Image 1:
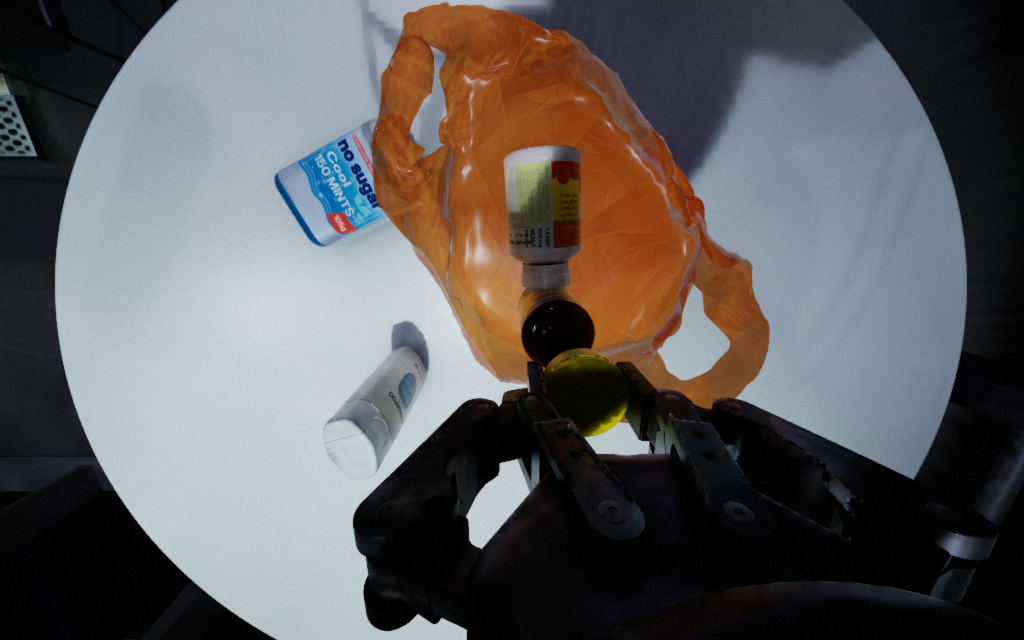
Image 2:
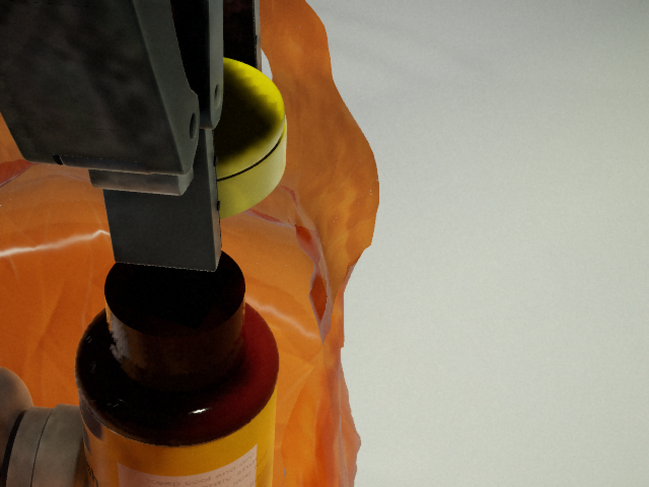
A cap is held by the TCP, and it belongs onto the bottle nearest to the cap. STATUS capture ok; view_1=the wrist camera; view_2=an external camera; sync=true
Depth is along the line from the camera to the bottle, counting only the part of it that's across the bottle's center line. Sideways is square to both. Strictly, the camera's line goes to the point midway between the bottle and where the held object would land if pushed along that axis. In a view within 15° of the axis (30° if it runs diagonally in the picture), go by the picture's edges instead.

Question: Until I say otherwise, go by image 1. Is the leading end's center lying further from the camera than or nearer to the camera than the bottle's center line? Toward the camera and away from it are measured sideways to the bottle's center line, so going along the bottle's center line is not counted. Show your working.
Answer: Image 1: leading end at (579, 385), bottle at (564, 350)
Image 2: leading end at (192, 161), bottle at (175, 286)
Let g be the gap along the axis, d the offset away from image 1's camera, and s the offset to the right in image 1
s ≈ 0.7 mm
In image 1 it looks 19.4 mm out along the axis: 0.42 g + 0.91 d = 19.4
In image 2 it looks 26.3 mm out along the axis: 0.71 g + 0.1 d + 0.7 s = 26.3
Solving: g = 35.7 mm, d = 4.9 mm
Answer: further
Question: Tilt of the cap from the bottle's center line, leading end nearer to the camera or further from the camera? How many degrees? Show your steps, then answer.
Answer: If it were straight, the cap would be seen about 31° from end-on
It's seen about 28° from end-on
Its rear end leans 31 - 28 = 3° nearer to the camera, so its leading end points further from the camera
Answer: further, 3°
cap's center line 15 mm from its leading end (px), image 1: (586, 400)
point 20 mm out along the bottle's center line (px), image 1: (569, 364)
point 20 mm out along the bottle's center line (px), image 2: (173, 222)
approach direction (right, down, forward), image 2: [-0.06, 0.73, 0.68]
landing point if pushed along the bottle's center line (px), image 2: (194, 281)
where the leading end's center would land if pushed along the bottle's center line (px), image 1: (567, 356)
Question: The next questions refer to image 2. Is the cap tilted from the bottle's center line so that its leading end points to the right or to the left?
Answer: right
